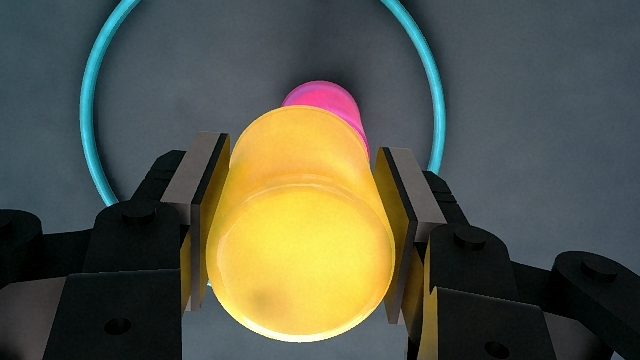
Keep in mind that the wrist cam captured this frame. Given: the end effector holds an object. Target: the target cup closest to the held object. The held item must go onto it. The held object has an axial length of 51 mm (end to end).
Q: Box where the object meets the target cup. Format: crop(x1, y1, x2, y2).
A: crop(180, 0, 480, 300)
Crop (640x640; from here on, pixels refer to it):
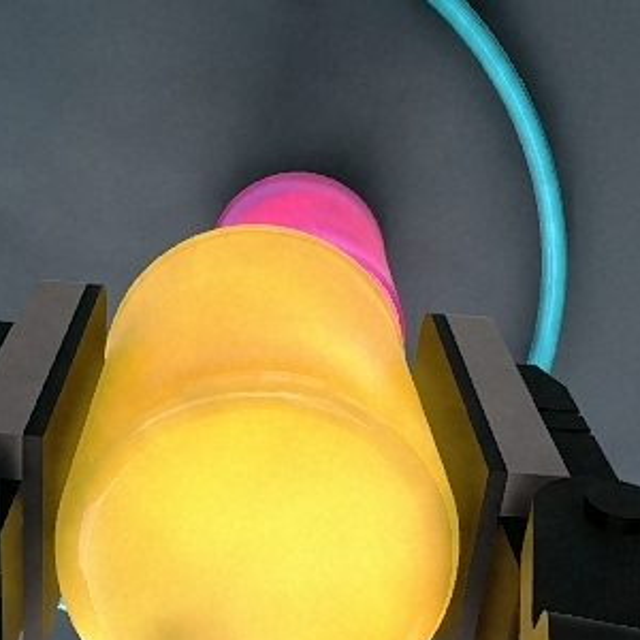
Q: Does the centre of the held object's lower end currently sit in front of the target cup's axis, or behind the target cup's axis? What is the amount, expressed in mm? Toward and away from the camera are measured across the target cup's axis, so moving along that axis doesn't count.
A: in front, 3.9 mm
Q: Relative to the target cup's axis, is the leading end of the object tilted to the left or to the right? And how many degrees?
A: left, 0.3°
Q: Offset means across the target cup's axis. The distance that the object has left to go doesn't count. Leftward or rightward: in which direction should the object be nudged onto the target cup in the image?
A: Rightward
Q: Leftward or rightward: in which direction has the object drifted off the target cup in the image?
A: Leftward
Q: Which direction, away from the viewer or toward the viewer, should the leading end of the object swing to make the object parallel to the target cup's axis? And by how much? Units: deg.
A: away, 0.4°
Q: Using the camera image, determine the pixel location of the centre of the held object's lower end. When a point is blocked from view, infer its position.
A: (255,371)
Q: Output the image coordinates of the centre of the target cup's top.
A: (309,342)
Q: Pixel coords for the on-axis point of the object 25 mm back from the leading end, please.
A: (256,447)
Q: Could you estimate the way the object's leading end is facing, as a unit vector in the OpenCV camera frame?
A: [-0.04, -0.33, 0.94]
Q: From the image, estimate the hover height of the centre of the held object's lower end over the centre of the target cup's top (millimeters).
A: 23.4 mm
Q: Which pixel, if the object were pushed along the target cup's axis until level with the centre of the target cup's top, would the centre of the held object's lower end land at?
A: (255,320)
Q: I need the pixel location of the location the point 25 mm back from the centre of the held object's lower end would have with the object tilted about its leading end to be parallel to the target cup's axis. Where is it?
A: (255,446)
